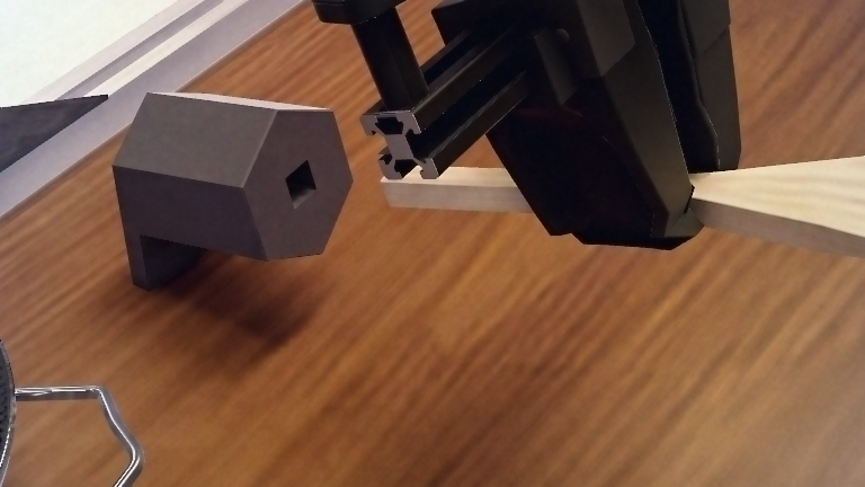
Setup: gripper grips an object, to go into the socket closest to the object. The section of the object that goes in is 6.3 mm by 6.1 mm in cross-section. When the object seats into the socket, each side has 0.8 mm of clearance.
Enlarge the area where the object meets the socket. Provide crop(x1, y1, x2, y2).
crop(180, 0, 540, 360)
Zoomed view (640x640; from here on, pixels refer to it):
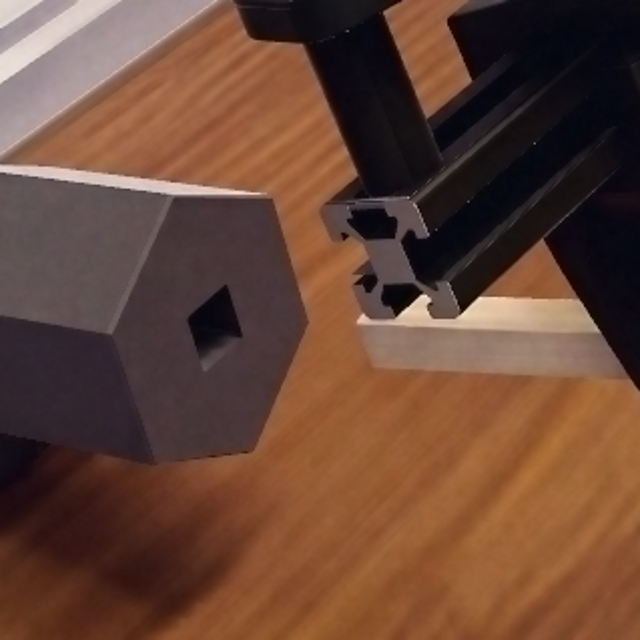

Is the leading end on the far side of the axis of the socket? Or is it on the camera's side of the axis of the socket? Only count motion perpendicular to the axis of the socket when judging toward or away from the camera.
camera's side

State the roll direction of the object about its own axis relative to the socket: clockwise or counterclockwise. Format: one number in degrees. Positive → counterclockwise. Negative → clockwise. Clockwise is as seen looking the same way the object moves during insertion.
1

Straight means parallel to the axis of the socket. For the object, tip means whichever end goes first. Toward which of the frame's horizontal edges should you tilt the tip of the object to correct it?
Toward the top edge

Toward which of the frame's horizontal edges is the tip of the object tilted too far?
Toward the bottom edge

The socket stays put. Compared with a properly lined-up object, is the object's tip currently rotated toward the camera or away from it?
The tip is rotated 5° away from the camera.

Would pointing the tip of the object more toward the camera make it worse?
No

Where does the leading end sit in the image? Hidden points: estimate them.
(374, 330)

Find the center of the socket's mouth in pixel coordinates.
(215, 328)

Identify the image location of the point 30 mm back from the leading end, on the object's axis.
(594, 335)

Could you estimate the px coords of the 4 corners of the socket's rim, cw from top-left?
(186, 318), (226, 283), (243, 337), (204, 373)

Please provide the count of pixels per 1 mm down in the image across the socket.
8.5

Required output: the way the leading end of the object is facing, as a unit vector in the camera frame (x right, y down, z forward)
[-0.78, -0.04, 0.63]

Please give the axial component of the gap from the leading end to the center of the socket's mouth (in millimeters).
24.7 mm

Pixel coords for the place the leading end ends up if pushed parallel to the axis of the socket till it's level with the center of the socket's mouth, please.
(205, 303)

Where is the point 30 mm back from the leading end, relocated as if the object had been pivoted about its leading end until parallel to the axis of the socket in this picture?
(604, 367)

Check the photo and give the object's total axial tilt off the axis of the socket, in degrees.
8°
